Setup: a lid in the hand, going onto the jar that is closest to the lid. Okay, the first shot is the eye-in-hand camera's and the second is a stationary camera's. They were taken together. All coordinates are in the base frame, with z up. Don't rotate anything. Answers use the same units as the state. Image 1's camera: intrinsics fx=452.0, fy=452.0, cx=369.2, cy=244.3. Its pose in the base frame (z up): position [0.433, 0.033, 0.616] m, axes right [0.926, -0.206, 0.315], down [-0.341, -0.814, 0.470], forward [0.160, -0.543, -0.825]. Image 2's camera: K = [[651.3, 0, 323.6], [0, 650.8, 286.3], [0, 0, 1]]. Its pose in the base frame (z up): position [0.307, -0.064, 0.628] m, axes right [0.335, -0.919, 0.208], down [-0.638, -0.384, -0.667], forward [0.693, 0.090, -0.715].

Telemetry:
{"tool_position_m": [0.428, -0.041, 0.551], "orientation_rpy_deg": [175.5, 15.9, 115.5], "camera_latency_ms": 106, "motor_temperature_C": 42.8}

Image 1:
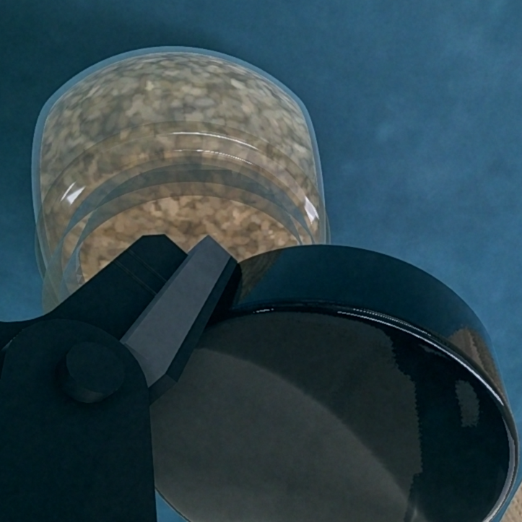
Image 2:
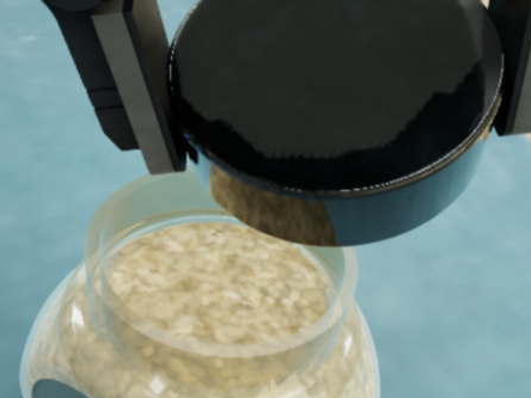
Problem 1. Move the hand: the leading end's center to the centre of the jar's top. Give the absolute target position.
[0.405, -0.029, 0.524]

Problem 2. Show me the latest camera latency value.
106 ms

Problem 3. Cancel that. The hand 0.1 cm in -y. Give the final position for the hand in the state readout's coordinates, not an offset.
[0.428, -0.042, 0.551]
